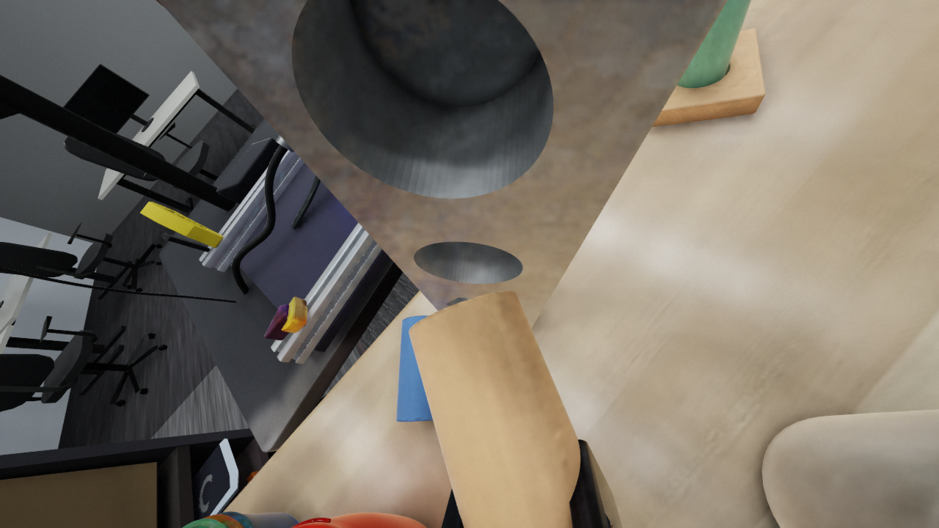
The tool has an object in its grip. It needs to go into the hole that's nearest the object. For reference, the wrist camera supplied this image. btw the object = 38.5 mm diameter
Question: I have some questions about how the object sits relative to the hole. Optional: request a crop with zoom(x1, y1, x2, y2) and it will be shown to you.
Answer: zoom(190, 88, 630, 528)
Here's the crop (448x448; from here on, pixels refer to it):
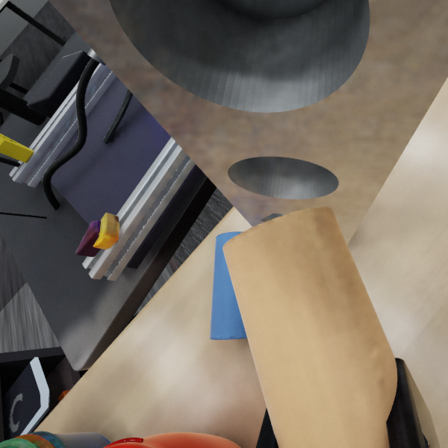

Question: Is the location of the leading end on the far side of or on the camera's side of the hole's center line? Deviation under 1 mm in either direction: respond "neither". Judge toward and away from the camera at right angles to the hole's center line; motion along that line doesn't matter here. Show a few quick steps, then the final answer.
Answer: Leading end at (278, 229), hole at (283, 181)
Gap along the axis ≈ 17.0 mm
Pushed straight in, it lands at (283, 181)
Its miss has a component of 0.3 px towards the camera
Scale that way ≈ 1.02 px/mm
Offset = 0.3 / 1.02 = 0.3 mm
Answer: neither

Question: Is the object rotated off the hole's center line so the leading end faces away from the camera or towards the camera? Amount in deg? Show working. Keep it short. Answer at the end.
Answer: If it were straight, the object would be seen about 78° from end-on
It's seen about 80° from end-on
Its tail end leans 80 - 78 = 2° away from the camera, so its leading end points towards the camera
Answer: towards, 2 degrees

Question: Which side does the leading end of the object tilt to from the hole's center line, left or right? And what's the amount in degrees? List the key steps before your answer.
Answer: Leading end at (278, 229)
50 mm back along its center line: (338, 399)
If it were straight, that would be at (258, 413)
The difference has a component of 78.8 px right
At about 3.67 px/mm, that's 78.8 / 3.67 = 21.5 mm
Its tail end leans asin(21.5 / 50) = 25° that way, so its leading end points left
Answer: left, 25 degrees
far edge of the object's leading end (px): (277, 238)
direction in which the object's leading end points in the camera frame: [-0.34, -0.89, 0.32]
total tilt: 25 degrees
